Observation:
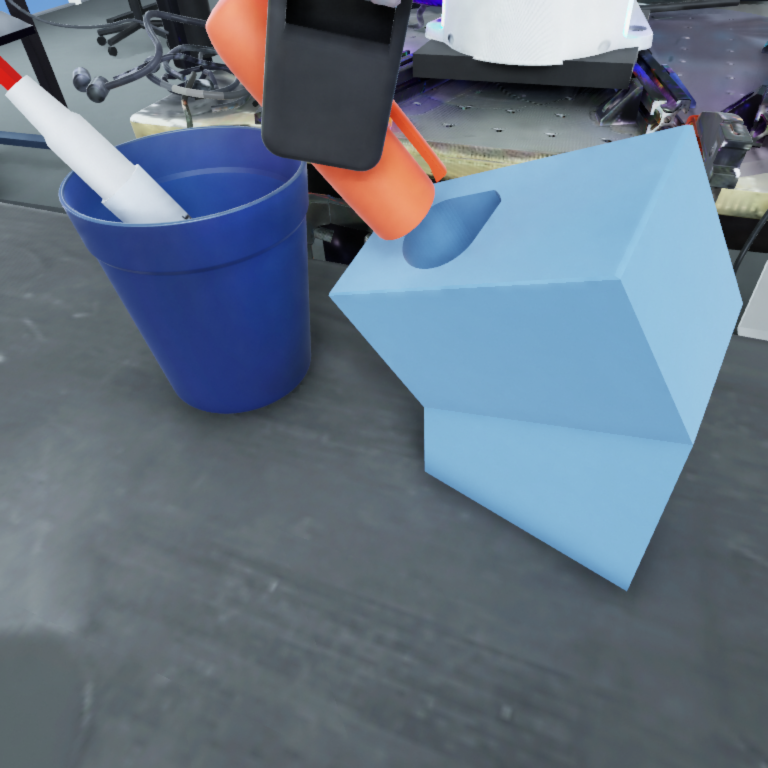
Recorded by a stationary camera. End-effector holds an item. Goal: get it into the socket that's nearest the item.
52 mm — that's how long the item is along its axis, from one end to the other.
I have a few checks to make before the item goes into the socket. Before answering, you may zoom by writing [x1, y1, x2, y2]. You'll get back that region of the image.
[140, 0, 550, 410]
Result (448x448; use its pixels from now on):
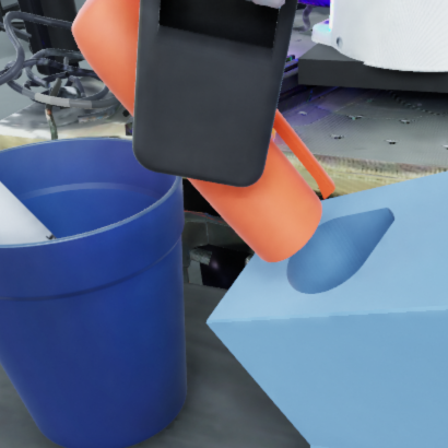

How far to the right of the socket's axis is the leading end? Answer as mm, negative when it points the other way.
-4.0

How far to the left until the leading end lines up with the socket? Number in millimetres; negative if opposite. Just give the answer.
-4.0

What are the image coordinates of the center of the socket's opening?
[332, 250]

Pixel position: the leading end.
[292, 224]

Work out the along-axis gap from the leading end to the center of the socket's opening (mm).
9.0

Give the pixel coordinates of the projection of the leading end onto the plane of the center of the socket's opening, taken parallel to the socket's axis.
[314, 258]

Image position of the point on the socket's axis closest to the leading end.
[310, 215]
